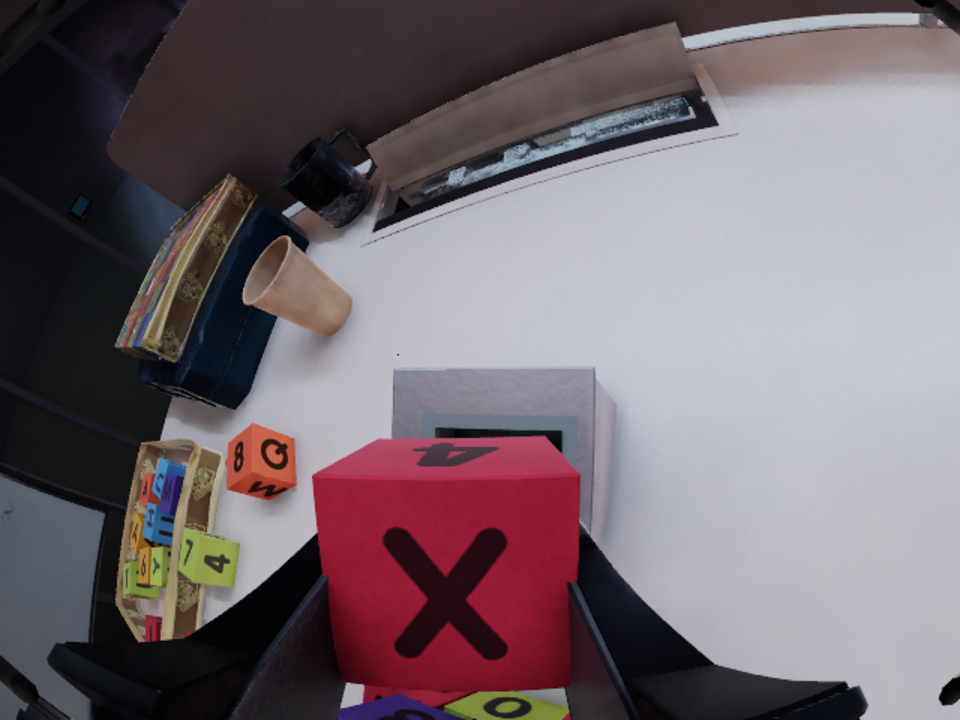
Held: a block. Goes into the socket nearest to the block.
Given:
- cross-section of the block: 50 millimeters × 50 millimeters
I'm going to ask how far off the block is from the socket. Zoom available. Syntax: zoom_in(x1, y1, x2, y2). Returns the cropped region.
zoom_in(240, 340, 620, 720)
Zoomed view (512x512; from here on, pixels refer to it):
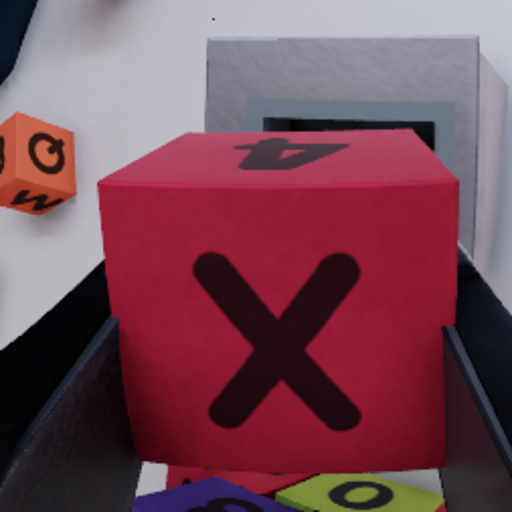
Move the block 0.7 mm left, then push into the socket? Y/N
No. That move goes the wrong way. Swing the block's rear end 13° left and 5° up in the image, pivoting on its leading end. Move the block 0.7 mm right. Then slide it straight in.
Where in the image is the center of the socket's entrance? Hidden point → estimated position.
(344, 206)
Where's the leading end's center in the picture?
(300, 240)
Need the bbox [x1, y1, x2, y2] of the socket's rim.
[261, 117, 434, 294]
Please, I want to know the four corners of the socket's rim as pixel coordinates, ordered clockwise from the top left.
(263, 117), (434, 121), (428, 294), (261, 279)
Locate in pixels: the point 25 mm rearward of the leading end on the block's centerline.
(292, 283)
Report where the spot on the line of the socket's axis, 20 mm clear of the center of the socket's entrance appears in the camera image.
(327, 220)
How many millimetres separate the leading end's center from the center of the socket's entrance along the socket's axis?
41.6 mm
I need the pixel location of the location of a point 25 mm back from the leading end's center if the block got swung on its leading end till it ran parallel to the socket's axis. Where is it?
(261, 270)
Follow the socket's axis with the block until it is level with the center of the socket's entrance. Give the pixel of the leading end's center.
(342, 207)
